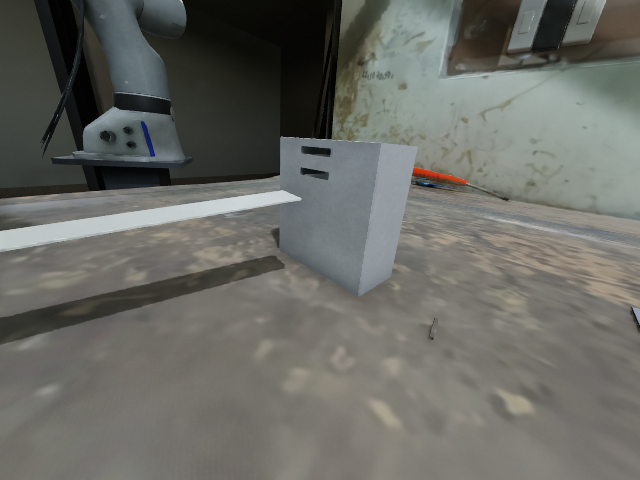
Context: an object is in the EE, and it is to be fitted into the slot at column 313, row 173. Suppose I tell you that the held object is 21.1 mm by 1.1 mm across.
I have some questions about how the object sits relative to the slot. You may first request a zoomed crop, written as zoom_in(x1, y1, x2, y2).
zoom_in(80, 80, 370, 370)
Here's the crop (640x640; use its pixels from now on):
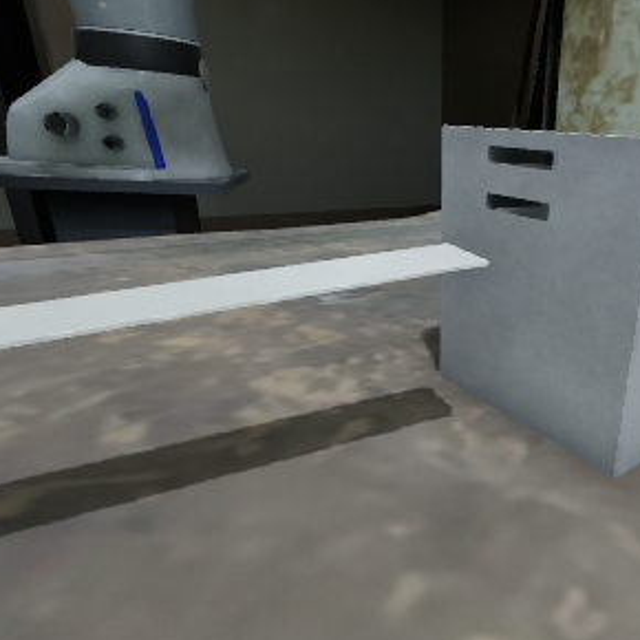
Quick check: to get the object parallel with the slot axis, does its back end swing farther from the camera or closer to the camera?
Closer
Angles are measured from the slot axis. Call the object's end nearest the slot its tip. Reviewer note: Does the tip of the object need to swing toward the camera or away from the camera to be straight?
The tip needs to swing 11° away from the camera.
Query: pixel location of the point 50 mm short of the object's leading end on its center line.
(238, 290)
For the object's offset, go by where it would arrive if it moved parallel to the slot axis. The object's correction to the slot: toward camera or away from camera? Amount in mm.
Away from camera, 4 mm.
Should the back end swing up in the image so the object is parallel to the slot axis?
Yes
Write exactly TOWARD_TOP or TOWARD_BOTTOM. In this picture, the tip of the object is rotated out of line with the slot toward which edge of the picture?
TOWARD_TOP
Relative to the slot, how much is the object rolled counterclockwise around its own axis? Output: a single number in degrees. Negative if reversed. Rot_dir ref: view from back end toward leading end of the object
0
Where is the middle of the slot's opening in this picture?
(515, 206)
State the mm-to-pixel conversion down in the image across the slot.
3.9
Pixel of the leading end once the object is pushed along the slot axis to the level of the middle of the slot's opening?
(528, 246)
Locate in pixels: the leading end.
(467, 253)
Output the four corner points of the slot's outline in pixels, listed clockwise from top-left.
(486, 192), (549, 203), (547, 221), (486, 208)
